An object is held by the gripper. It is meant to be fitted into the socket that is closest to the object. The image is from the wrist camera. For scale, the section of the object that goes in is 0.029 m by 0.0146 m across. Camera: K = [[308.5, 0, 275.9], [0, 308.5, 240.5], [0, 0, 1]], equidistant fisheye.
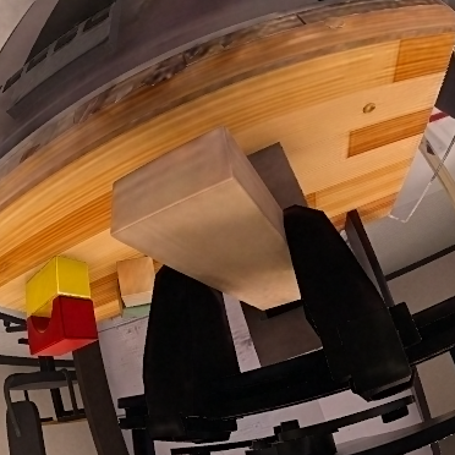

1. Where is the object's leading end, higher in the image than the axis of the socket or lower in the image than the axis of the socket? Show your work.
Leading end at (289, 286), socket at (286, 292)
Gap along the axis ≈ 1.7 mm
Pushed straight in, it lands at (290, 287)
Its miss has a component of 5.5 px up in the image
Scale that way ≈ 2.21 px/mm
Offset = 5.5 / 2.21 = 2.5 mm
So: Higher
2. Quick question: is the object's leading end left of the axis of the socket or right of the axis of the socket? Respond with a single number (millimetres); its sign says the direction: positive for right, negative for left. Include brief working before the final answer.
Leading end at (289, 286), socket at (286, 292)
Gap along the axis ≈ 1.7 mm
Pushed straight in, it lands at (290, 287)
Its miss has a component of 3.6 px right
Scale that way ≈ 2.2 px/mm
Offset = 3.6 / 2.2 = 1.6 mm
So: 1.6
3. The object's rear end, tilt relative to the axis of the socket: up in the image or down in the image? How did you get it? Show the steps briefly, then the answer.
Leading end at (289, 286)
50 mm back along its center line: (244, 252)
If it were straight, that would be at (256, 259)
The difference has a component of 8.2 px up in the image
At about 3.32 px/mm, that's 8.2 / 3.32 = 2.5 mm
Its rear end leans asin(2.5 / 50) = 3° that way, so its leading end points down in the image
So: Up
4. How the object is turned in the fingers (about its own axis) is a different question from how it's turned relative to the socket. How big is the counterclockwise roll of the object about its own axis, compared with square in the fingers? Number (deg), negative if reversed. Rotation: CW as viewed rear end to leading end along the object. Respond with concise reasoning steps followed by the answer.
Across its leading end, its midline runs from (259, 295) to (320, 276)
Square in the fingers, that would run from (259, 297) to (320, 274)
So it's rolled about 3° clockwise
So: -3
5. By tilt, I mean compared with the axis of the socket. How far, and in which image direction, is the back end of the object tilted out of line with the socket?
4° to the left
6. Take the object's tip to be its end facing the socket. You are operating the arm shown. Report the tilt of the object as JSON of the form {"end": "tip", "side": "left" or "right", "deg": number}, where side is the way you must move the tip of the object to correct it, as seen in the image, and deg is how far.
{"end": "tip", "side": "left", "deg": 4}
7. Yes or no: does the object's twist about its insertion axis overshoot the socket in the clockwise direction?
Yes
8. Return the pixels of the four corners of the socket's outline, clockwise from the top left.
(250, 288), (312, 263), (325, 296), (261, 321)
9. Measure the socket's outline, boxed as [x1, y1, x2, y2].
[250, 263, 325, 321]
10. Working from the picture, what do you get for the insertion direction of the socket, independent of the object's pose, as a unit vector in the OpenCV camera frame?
[0.23, 0.29, 0.93]
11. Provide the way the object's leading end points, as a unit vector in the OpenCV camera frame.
[0.30, 0.34, 0.89]
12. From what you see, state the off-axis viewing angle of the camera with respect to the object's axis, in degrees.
19°
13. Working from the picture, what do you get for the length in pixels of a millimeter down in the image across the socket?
2.2
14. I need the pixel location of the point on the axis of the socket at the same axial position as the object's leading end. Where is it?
(285, 292)
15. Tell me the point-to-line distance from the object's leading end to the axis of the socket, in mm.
3.0 mm
